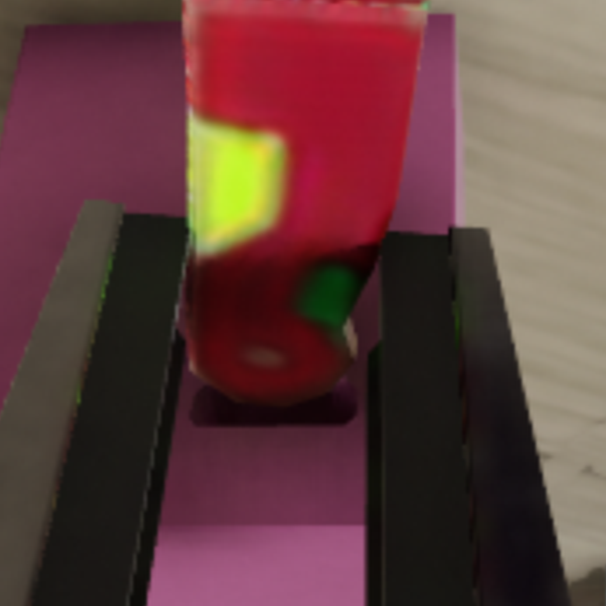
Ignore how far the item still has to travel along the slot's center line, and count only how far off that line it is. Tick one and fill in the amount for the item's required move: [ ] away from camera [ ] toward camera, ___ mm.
Away from camera, 1.6 mm

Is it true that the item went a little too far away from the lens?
No

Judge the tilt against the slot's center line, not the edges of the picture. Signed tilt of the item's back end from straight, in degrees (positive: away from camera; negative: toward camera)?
+2.0°

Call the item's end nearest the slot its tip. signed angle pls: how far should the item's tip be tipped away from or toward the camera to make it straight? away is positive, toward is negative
+2.0°

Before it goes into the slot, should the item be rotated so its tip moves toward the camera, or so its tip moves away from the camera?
It should be rotated so its tip moves away from the camera.

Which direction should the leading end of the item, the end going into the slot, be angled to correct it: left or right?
right

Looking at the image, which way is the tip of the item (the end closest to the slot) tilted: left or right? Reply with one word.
left

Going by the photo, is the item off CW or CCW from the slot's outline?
It's off 2.3° CCW.

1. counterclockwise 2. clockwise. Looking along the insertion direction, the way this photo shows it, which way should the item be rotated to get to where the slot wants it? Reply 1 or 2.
2
